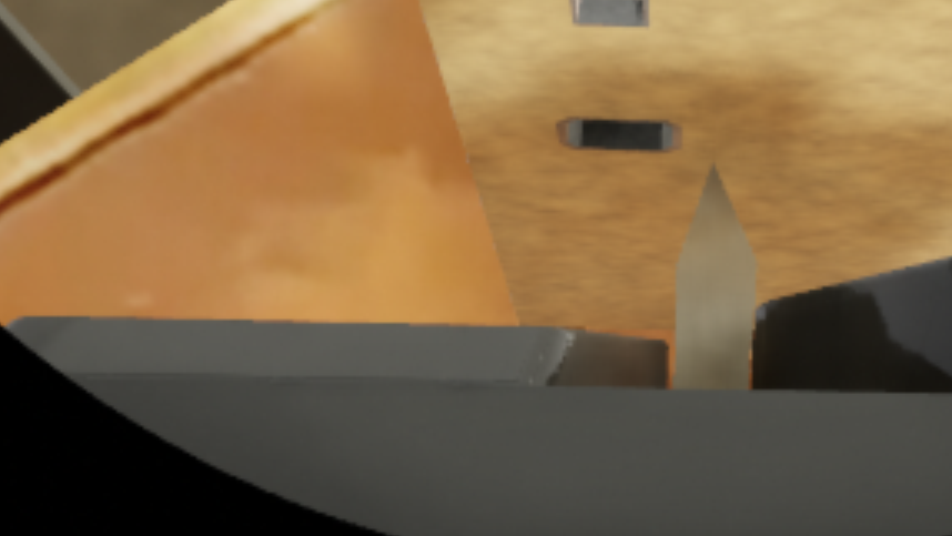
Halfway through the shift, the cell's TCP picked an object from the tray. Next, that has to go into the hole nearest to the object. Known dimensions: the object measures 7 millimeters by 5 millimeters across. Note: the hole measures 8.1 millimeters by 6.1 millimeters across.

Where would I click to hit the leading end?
[714, 162]
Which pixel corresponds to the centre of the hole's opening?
[619, 135]
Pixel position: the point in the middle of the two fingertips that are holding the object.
[708, 417]
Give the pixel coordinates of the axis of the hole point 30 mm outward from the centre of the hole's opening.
[599, 532]
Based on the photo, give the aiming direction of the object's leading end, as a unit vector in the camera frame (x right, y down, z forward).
[0.00, -0.94, 0.35]
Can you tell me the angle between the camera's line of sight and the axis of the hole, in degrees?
70 degrees
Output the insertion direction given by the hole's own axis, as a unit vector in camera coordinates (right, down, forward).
[0.00, -0.93, 0.36]
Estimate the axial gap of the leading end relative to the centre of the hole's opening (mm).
2 mm
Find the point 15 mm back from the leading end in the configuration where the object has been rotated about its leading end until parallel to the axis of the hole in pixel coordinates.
[708, 355]
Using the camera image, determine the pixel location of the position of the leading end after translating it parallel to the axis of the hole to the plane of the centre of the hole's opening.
[715, 138]
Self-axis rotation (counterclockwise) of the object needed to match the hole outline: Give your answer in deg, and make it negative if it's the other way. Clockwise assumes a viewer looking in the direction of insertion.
-3
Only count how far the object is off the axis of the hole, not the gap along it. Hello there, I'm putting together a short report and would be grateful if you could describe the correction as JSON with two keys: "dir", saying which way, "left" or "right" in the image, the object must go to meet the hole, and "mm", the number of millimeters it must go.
{"dir": "left", "mm": 7}
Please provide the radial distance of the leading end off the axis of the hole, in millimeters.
7 mm
